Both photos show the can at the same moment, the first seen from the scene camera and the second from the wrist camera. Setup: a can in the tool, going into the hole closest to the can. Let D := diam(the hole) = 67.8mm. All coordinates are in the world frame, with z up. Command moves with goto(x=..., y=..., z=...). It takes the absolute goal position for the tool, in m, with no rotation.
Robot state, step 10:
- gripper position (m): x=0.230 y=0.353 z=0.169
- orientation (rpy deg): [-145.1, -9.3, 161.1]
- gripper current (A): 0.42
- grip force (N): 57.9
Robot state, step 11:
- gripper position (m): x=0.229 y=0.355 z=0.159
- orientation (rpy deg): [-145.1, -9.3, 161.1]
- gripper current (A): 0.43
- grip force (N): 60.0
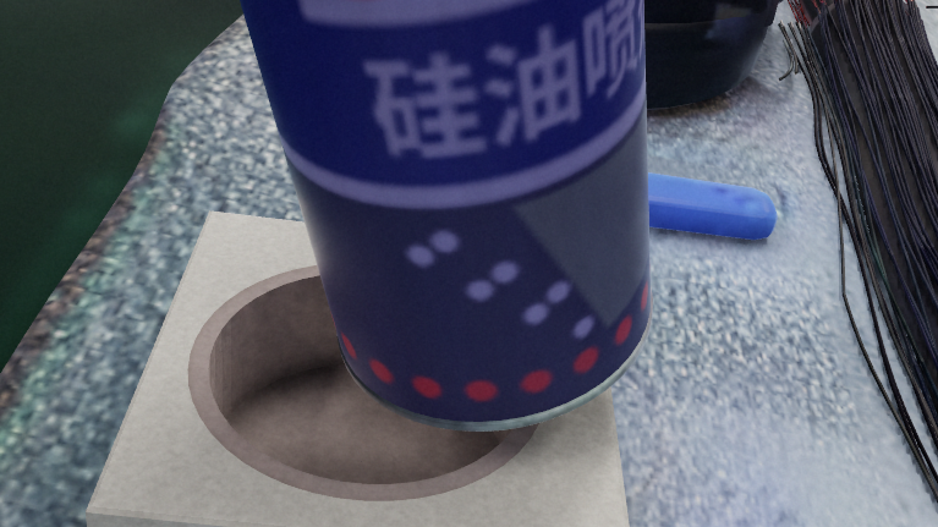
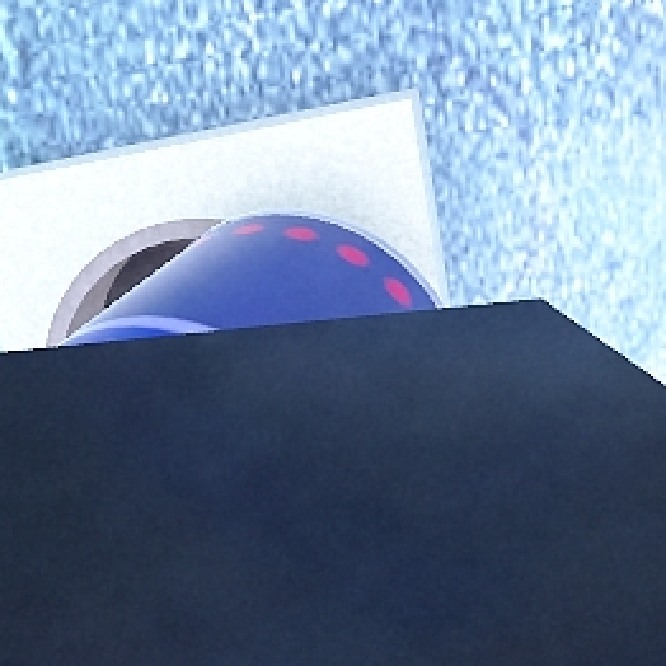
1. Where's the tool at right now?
x=0.229 y=0.355 z=0.159

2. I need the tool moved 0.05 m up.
goto(x=0.229, y=0.355, z=0.209)
